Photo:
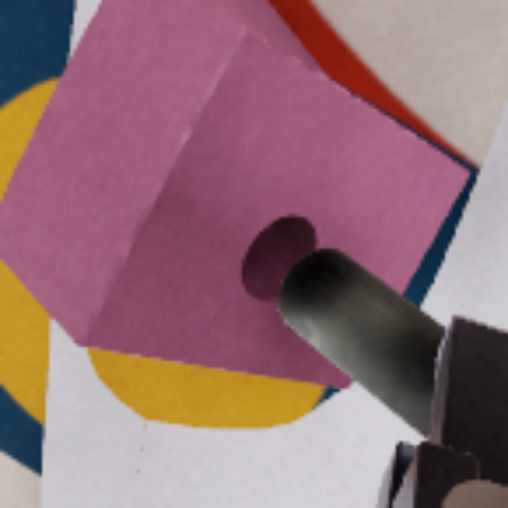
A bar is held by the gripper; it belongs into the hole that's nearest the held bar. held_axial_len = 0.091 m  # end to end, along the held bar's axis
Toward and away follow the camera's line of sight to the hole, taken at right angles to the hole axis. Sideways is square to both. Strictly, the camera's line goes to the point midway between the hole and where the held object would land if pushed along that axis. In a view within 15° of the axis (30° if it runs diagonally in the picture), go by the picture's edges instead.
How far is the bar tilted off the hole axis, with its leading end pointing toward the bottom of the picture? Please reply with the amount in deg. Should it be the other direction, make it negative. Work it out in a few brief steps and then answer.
Leading end at [299, 275]
30 mm back along its center line: [426, 375]
If it were straight, that would be at [427, 366]
The difference has a component of 7.6 px toward the bottom of the picture
At about 6.51 px/mm, that's 7.6 / 6.51 = 1.2 mm
Its back end leans asin(1.2 / 30) = 2° that way, so its leading end points toward the top of the picture
Answer: -2

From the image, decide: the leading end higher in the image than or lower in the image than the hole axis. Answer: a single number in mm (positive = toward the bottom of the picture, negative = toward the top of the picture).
0.4

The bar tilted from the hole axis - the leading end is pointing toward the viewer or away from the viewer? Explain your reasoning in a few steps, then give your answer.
Leading end at [299, 275]
30 mm back along its center line: [426, 375]
If it were straight, that would be at [427, 366]
The difference has a component of 5.6 px away from the viewer
At about 2.97 px/mm, that's 5.6 / 2.97 = 1.9 mm
Its back end leans asin(1.9 / 30) = 4° that way, so its leading end points toward the viewer
Answer: Toward
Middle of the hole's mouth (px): [280, 258]
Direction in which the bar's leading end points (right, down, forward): [-0.71, -0.52, 0.47]
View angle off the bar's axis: 56°
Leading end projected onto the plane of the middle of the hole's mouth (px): [284, 264]
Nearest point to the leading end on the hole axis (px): [295, 269]
